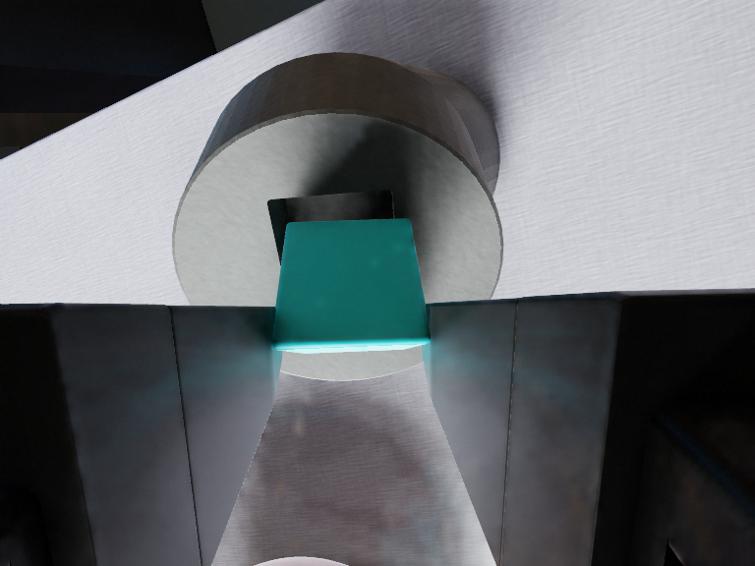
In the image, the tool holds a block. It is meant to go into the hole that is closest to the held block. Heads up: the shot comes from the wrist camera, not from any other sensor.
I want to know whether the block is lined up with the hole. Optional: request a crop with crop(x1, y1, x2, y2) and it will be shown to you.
crop(120, 120, 510, 510)
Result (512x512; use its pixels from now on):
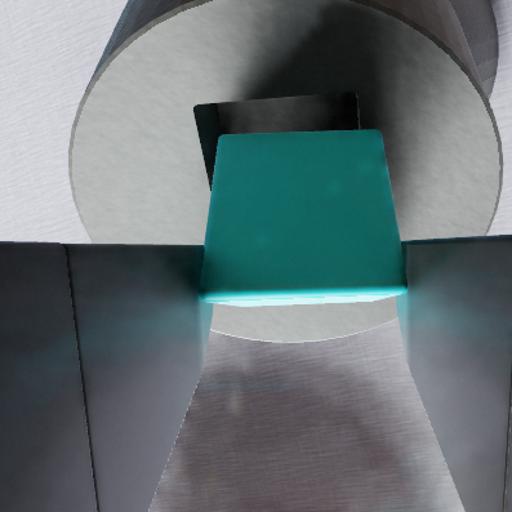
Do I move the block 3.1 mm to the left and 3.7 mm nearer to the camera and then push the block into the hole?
No. Twist the block 4° anticlockwise, as seen from its rear end. Then make that move, and guide it straight in.
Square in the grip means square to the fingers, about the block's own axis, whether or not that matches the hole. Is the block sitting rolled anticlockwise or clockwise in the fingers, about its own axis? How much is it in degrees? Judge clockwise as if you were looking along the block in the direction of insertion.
1° anticlockwise
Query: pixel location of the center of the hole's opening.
(288, 195)
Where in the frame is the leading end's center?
(304, 221)
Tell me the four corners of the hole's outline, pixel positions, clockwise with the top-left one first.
(191, 104), (358, 91), (370, 271), (230, 282)
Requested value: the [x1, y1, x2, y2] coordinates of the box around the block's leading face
[217, 126, 381, 301]
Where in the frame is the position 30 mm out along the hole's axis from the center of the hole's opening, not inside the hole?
(284, 305)
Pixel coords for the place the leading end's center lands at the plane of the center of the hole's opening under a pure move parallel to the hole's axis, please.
(304, 210)
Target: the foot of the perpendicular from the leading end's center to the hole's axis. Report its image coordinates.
(288, 205)
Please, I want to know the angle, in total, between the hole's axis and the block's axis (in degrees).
1
